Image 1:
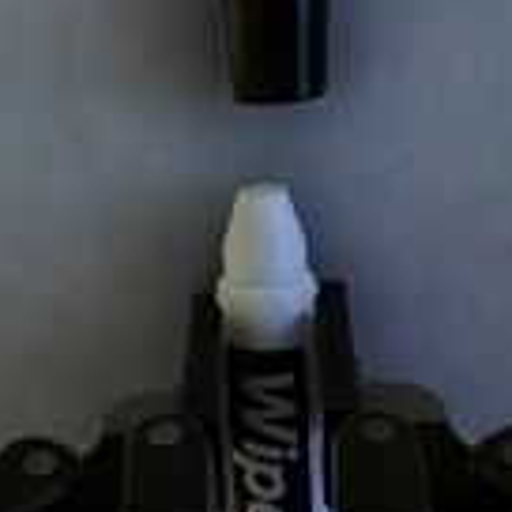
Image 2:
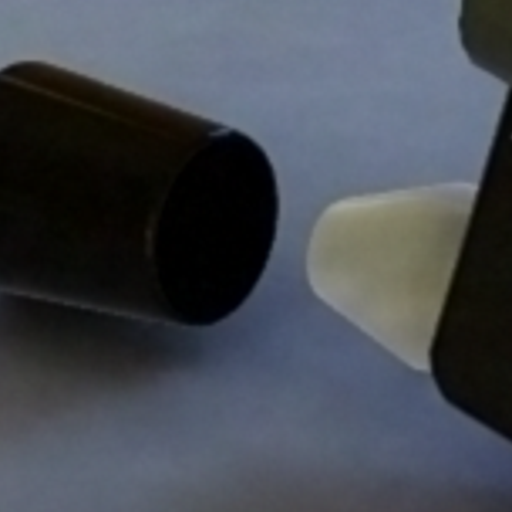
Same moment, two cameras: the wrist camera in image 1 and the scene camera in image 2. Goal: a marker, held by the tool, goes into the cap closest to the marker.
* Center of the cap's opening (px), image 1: (278, 96)
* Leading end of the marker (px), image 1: (261, 189)
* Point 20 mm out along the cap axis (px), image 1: (284, 208)
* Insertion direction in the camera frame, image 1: [-0.10, -0.95, -0.31]
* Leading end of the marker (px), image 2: (339, 250)
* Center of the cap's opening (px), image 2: (215, 229)
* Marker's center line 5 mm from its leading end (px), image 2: (390, 263)
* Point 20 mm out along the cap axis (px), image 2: (412, 284)
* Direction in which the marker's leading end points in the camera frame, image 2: [-0.72, -0.17, 0.67]
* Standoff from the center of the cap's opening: 15.7 mm
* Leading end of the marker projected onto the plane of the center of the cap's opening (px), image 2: (186, 208)
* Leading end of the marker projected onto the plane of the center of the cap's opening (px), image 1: (256, 100)
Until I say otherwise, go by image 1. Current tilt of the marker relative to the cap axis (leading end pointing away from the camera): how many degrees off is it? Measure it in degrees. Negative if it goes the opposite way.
1
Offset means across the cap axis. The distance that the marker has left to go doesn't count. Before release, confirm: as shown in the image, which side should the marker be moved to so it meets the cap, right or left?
Right
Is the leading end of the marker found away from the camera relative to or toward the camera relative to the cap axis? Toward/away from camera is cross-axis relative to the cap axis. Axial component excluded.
Toward
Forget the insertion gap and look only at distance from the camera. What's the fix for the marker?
Move it away from the camera.
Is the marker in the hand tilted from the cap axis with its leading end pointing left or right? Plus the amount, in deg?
0°
